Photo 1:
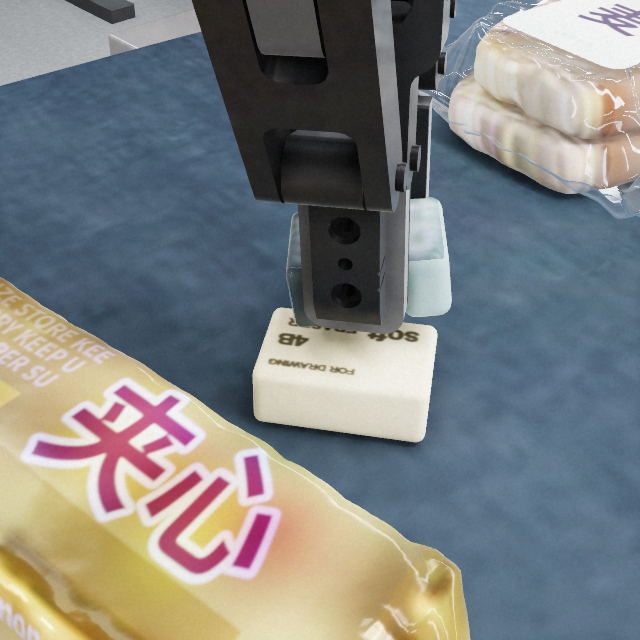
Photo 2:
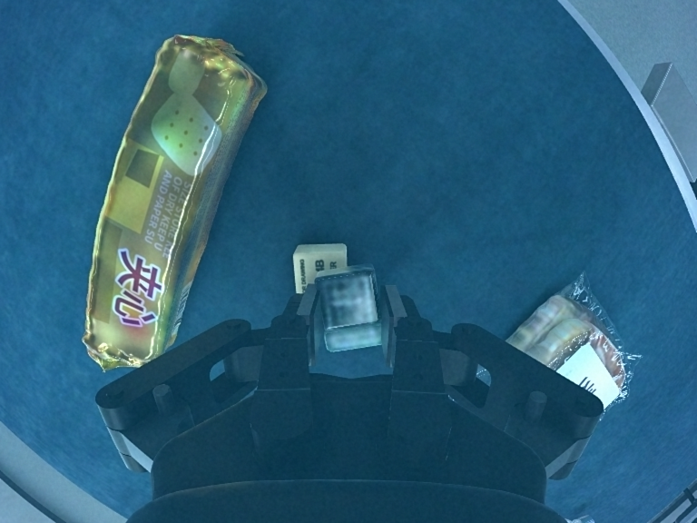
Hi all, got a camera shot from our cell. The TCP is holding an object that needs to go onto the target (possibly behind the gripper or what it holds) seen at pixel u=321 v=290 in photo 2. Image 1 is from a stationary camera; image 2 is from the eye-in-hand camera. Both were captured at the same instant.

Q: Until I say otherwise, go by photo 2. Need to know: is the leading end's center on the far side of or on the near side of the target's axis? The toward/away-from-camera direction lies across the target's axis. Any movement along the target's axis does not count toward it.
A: Far side
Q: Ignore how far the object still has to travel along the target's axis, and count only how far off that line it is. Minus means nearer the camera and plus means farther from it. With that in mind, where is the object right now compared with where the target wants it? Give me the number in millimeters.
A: +1.7 mm
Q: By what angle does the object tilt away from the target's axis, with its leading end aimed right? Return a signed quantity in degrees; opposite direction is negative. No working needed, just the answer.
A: +1.3
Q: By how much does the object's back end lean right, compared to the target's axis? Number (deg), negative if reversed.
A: -1.3
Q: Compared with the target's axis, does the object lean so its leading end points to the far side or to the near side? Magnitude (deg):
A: 8.8° to the far side
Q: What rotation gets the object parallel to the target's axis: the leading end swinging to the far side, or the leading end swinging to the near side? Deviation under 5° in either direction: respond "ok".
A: Near side
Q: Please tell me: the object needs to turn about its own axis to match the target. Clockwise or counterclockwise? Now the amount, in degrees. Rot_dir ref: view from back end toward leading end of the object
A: 8.1° clockwise
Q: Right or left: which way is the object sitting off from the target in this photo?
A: right
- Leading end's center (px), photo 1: [371, 290]
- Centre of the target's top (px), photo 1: [347, 346]
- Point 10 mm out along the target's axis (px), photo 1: [349, 312]
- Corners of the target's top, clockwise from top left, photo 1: [275, 303], [437, 323], [428, 395], [251, 371]
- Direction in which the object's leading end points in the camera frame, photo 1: [0.13, 0.79, 0.60]
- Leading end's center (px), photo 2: [350, 301]
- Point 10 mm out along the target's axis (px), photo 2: [319, 299]
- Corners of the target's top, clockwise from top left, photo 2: [292, 253], [345, 252], [347, 324], [299, 325]
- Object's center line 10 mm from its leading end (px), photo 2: [350, 308]
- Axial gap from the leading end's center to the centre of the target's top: 0.0061 m
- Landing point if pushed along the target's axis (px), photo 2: [350, 296]
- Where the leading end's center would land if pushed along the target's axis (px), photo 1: [370, 310]
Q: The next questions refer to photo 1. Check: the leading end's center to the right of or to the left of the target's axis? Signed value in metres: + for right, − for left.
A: +0.0049
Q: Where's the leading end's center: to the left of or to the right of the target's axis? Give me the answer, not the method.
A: Right
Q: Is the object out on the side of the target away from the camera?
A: Yes
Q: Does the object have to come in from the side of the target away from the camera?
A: Yes
